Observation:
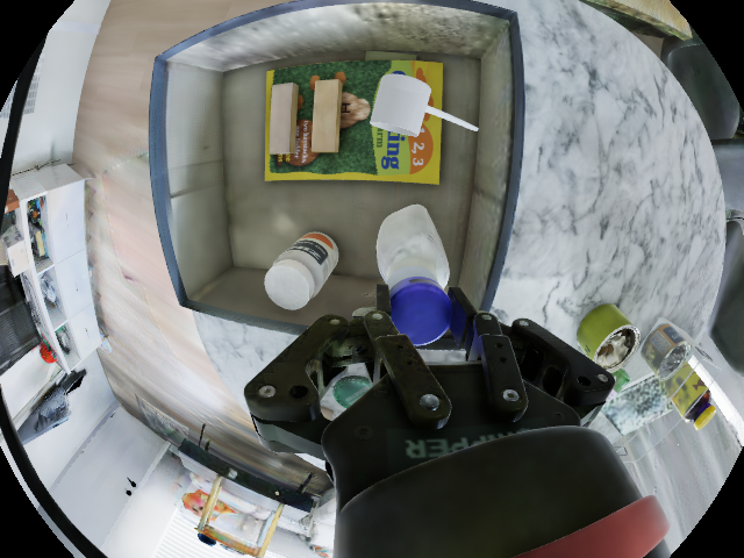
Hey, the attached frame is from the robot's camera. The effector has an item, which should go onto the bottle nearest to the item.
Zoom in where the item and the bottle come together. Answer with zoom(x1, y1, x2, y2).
zoom(340, 210, 460, 330)
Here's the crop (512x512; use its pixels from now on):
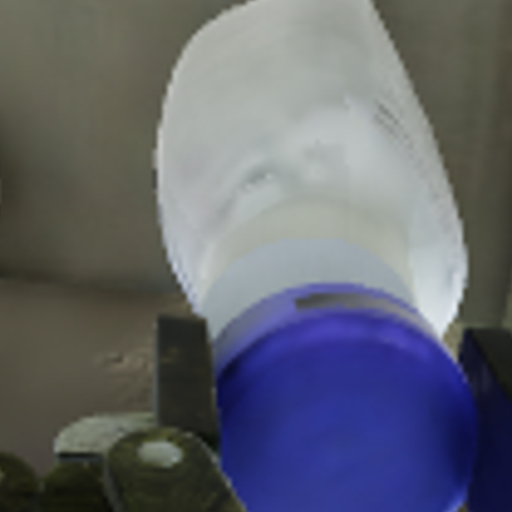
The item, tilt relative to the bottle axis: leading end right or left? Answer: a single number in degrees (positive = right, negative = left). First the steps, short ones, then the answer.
Leading end at (323, 407)
10 mm back along its center line: (333, 437)
If it were straight, that would be at (323, 444)
The difference has a component of 9.8 px right
At about 7.16 px/mm, that's 9.8 / 7.16 = 1.4 mm
Its rear end leans asin(1.4 / 10) = 8° that way, so its leading end points left
Answer: -8
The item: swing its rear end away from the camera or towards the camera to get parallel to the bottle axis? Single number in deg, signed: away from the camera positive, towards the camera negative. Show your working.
Leading end at (323, 407)
10 mm back along its center line: (333, 437)
If it were straight, that would be at (323, 444)
The difference has a component of 6.8 px towards the camera
At about 6.12 px/mm, that's 6.8 / 6.12 = 1.1 mm
Its rear end leans asin(1.1 / 10) = 6° that way, so its leading end points away from the camera
Answer: 6
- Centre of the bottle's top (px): (309, 342)
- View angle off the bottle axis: 28°
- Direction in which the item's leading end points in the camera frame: [0.01, -0.32, 0.95]
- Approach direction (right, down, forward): [0.14, -0.43, 0.89]
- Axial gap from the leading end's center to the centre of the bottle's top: 16.3 mm
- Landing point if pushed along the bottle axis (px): (323, 354)
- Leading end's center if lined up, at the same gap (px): (308, 395)
